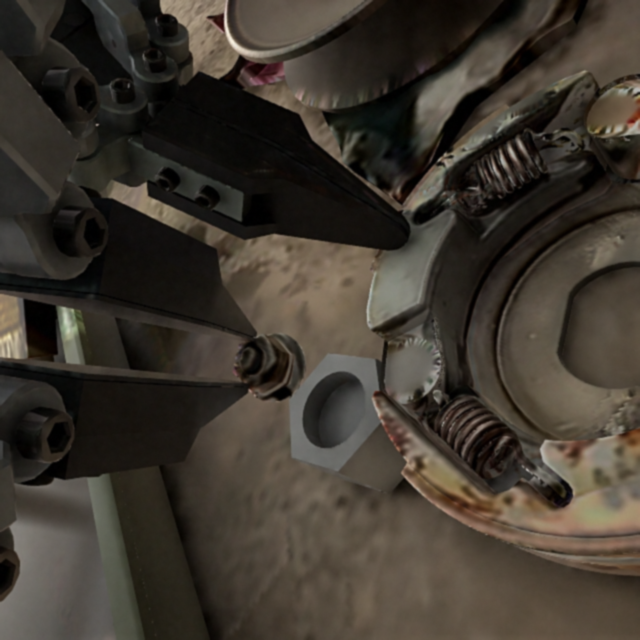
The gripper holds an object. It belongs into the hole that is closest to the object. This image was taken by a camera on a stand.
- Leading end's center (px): (275, 367)
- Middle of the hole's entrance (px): (332, 408)
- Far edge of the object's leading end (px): (248, 355)
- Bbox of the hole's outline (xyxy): [302, 371, 365, 448]
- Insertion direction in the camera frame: [0.64, 0.41, 0.65]
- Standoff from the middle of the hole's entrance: 22.6 mm
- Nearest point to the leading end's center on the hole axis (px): (266, 374)
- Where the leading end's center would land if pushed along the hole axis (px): (341, 403)

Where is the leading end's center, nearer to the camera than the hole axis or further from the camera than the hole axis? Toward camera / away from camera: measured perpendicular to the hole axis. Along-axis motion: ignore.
Nearer

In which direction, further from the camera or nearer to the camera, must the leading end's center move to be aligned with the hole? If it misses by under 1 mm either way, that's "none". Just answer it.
Further

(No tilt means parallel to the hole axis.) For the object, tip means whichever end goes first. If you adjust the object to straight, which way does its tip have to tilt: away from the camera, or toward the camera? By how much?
Toward the camera, 21 degrees
